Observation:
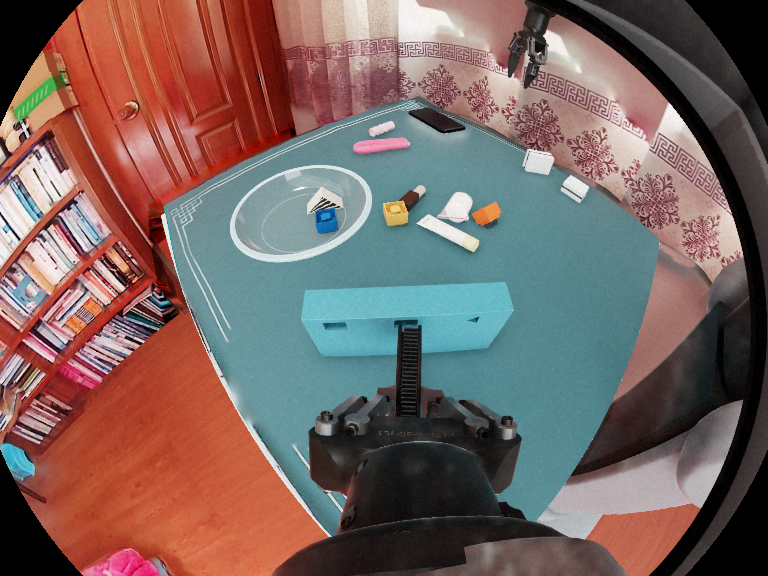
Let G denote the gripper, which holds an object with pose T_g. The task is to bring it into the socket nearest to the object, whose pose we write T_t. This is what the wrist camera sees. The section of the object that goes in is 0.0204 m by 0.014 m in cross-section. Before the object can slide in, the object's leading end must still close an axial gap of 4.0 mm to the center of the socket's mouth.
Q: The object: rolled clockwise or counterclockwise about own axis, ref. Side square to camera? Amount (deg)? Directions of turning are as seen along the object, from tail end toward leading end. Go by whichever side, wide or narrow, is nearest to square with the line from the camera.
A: clockwise, 4°
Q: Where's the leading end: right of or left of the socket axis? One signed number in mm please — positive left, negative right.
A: -3.0
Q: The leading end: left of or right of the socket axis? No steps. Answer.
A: right
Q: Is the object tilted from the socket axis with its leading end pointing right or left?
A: right
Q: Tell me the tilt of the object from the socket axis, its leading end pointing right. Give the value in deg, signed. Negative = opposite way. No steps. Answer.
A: 6
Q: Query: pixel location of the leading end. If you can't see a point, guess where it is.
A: (409, 327)
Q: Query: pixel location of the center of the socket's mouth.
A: (406, 323)
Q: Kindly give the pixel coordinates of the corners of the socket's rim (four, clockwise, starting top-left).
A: (394, 320), (418, 319), (417, 326), (394, 328)
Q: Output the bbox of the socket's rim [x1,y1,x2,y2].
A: [394, 319, 418, 328]
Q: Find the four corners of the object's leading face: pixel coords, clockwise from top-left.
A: (398, 323), (422, 324), (420, 331), (397, 330)
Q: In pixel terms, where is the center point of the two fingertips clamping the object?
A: (407, 387)
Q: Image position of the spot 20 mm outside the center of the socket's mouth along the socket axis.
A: (407, 344)
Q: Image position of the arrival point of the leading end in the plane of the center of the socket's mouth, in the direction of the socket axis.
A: (409, 323)
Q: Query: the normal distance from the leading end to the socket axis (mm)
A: 3.0 mm
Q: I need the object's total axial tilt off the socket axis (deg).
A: 6°
